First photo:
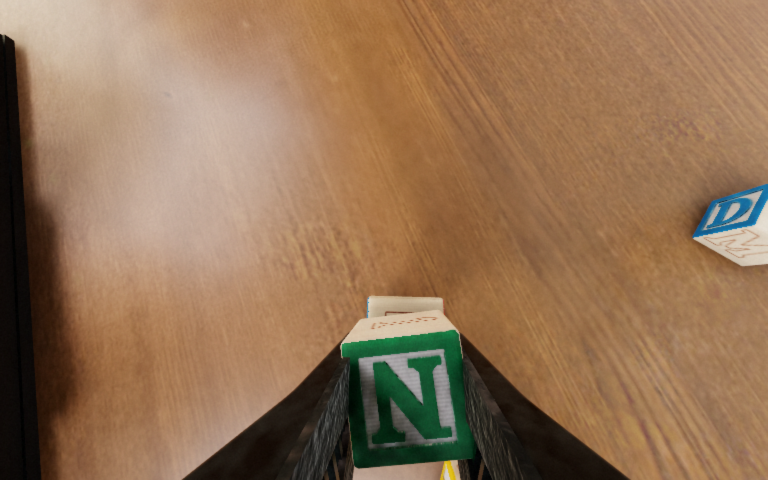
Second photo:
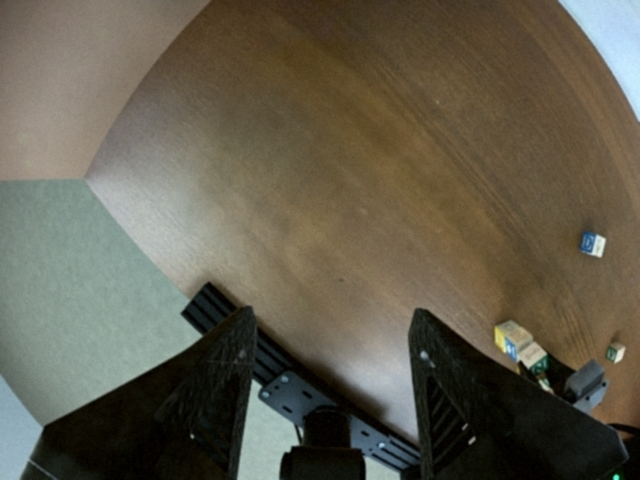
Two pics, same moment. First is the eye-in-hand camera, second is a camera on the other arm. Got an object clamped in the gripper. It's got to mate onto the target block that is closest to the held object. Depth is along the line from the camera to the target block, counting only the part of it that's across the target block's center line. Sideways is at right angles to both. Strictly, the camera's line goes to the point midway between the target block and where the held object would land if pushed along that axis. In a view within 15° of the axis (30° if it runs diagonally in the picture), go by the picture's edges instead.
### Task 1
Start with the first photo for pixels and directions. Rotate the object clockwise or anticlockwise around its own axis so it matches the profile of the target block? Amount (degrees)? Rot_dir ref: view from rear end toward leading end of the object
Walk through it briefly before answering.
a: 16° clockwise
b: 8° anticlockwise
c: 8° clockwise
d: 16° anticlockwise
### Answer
Across its leading end, its midline runs from (363, 361) to (447, 352)
Matched to the target block, that would run from (363, 355) to (448, 358)
So it's rolled about 8° anticlockwise
Answer: c
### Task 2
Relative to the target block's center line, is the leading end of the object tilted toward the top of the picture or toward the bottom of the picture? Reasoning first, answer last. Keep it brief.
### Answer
Leading end at (405, 356)
30 mm back along its center line: (406, 399)
If it were straight, that would be at (406, 383)
The difference has a component of 16.1 px toward the bottom of the picture
At about 4.54 px/mm, that's 16.1 / 4.54 = 3.5 mm
Its rear end leans asin(3.5 / 30) = 7° that way, so its leading end points toward the top of the picture
Answer: Up
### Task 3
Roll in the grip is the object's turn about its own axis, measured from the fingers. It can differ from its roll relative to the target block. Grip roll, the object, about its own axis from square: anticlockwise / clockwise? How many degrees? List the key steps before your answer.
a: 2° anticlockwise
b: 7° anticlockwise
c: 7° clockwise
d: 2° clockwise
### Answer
Across its leading end, its midline runs from (363, 361) to (447, 352)
Square in the fingers, that would run from (363, 355) to (448, 357)
So it's rolled about 7° anticlockwise
Answer: b
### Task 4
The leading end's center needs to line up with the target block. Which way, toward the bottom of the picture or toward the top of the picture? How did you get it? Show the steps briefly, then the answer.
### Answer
Leading end at (405, 356), target block at (405, 337)
Gap along the axis ≈ 4.6 mm
Pushed straight on, it lands at (405, 354)
Its miss has a component of 16.6 px toward the bottom of the picture
Scale that way ≈ 2.84 px/mm
Offset = 16.6 / 2.84 = 5.8 mm
Answer: Up
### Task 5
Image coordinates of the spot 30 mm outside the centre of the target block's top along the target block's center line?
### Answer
(406, 354)
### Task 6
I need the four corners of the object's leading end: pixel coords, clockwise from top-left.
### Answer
(358, 318), (441, 308), (454, 397), (368, 405)
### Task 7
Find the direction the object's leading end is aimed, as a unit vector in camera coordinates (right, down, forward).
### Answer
[0.07, 0.10, 0.99]
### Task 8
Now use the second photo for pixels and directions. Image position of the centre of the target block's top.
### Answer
(524, 349)
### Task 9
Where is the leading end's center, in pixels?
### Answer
(527, 354)
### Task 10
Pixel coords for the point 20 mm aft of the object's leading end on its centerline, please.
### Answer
(535, 363)
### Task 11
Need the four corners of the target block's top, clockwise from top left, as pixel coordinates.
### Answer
(514, 346), (533, 335), (534, 352), (516, 363)
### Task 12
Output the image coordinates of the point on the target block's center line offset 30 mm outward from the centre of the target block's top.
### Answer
(537, 360)
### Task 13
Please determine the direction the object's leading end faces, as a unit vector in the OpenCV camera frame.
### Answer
[-0.01, -0.27, 0.96]
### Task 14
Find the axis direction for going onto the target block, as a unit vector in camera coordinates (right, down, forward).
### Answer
[0.04, -0.16, 0.99]
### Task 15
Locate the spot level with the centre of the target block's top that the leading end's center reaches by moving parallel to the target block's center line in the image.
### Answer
(525, 352)
